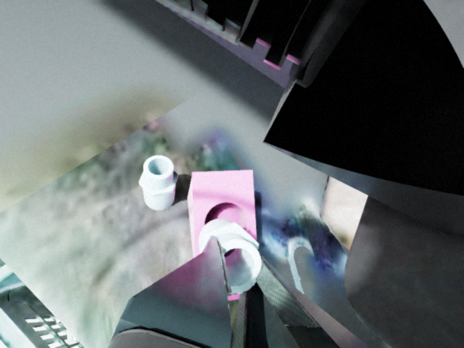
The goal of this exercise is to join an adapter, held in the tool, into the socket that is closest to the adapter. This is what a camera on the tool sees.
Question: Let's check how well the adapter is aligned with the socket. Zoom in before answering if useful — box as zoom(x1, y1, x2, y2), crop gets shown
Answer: zoom(140, 170, 290, 320)
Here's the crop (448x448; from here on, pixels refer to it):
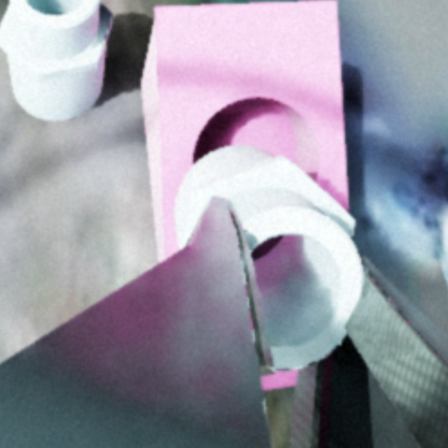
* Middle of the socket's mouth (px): (257, 161)
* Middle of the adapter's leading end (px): (238, 208)
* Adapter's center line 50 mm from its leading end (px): (275, 269)
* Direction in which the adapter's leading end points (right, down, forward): [-0.18, 0.08, 0.98]
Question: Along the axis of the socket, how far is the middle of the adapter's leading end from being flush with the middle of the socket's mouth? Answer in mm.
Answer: Unclear from nearly end-on: about 0 to 12 mm. A look from the side would help.
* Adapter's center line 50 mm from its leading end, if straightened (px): (274, 271)
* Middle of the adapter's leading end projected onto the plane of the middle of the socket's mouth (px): (237, 207)
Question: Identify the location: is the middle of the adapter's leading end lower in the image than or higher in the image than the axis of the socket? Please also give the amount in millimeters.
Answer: Lower, 11.1 mm
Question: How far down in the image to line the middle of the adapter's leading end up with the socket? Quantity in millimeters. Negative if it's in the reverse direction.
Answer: -11.1
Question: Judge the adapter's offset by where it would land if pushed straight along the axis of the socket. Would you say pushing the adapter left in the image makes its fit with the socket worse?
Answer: Yes
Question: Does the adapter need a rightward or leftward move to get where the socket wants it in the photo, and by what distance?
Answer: Rightward, 4.8 mm
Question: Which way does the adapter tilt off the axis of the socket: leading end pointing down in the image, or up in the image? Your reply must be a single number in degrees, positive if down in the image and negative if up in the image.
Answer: 0
